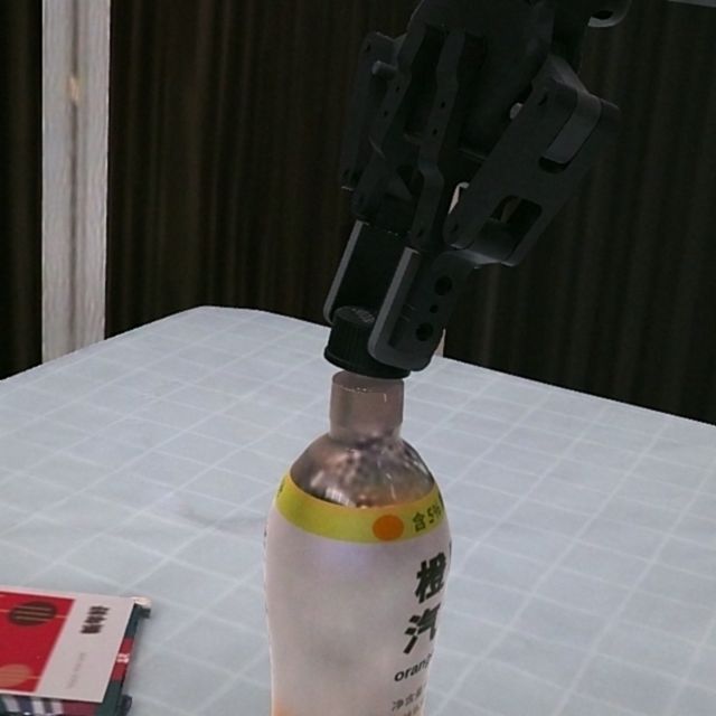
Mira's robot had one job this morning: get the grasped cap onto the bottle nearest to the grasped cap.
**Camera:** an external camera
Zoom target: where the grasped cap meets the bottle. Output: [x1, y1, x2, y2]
[300, 300, 430, 430]
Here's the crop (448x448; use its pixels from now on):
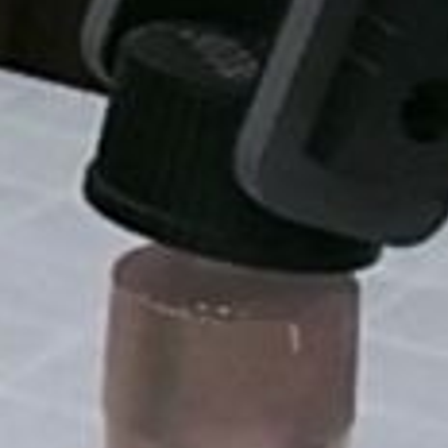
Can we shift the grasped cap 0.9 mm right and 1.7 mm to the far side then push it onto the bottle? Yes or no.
No. That move goes the wrong way. Swing the grasped cap's top 8° left and 5° to the near side, pivoting on its bottom. Move the grasped cap 0.9 mm right and 1.7 mm to the near side. Then guide it straight on.
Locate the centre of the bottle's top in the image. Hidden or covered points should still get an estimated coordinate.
(236,280)
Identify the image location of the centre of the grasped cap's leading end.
(231,223)
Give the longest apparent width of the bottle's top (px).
250 px
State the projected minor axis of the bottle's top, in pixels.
87 px
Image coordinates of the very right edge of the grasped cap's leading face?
(381,255)
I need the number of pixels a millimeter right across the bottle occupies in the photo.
10.1
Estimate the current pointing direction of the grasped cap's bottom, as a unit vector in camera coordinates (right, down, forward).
[-0.21, 0.94, 0.26]
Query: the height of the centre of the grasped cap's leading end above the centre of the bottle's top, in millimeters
5.3 mm
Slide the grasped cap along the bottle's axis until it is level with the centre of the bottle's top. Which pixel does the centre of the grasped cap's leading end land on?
(227,273)
